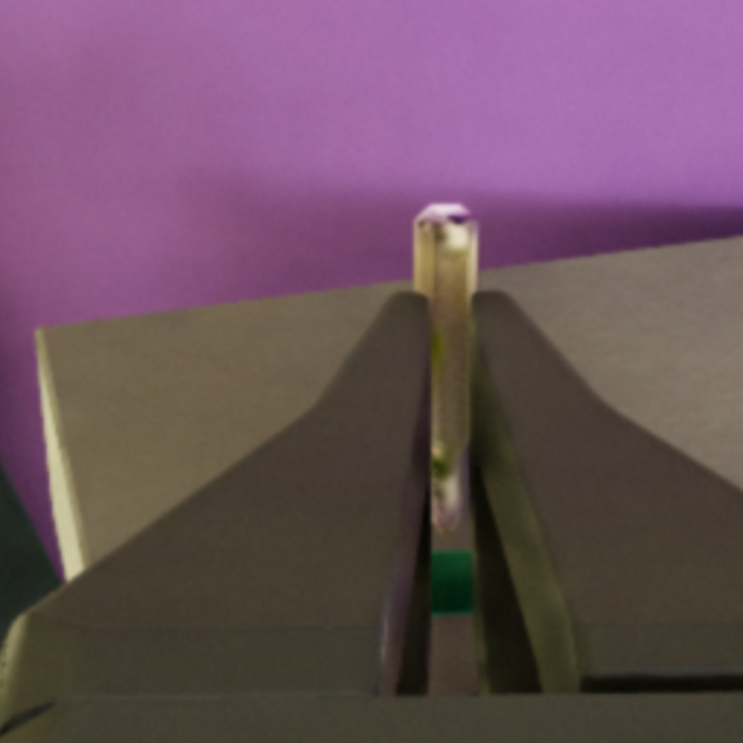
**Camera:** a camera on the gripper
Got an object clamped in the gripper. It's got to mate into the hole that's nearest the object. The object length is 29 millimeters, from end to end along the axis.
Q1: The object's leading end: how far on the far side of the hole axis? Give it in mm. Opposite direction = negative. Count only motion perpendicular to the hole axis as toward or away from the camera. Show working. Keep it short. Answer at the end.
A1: Leading end at (446, 530), hole at (451, 582)
Gap along the axis ≈ 7.8 mm
Pushed straight in, it lands at (443, 599)
Its miss has a component of 17.0 px closer to the camera
Scale that way ≈ 8.22 px/mm
Offset = 17.0 / 8.22 = 2.1 mm
=> -2.1
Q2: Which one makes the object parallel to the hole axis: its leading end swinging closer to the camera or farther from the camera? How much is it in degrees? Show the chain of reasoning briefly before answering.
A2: Leading end at (446, 530)
20 mm back along its center line: (446, 321)
If it were straight, that would be at (452, 340)
The difference has a component of 20.7 px farther from the camera
At about 7.97 px/mm, that's 20.7 / 7.97 = 2.6 mm
Its tail end leans asin(2.6 / 20) = 7° that way, so its leading end points closer to the camera
=> Farther, 7°
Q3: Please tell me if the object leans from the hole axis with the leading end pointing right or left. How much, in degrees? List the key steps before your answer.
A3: Leading end at (446, 530)
20 mm back along its center line: (446, 321)
If it were straight, that would be at (452, 340)
The difference has a component of 6.2 px left
At about 12.87 px/mm, that's 6.2 / 12.87 = 0.5 mm
Its tail end leans asin(0.5 / 20) = 1° that way, so its leading end points right
=> Right, 1°
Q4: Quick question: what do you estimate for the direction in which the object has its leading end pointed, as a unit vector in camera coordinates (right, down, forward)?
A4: [-0.01, 0.84, 0.55]
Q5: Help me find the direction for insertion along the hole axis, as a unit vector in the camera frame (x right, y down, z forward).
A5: [-0.03, 0.76, 0.65]
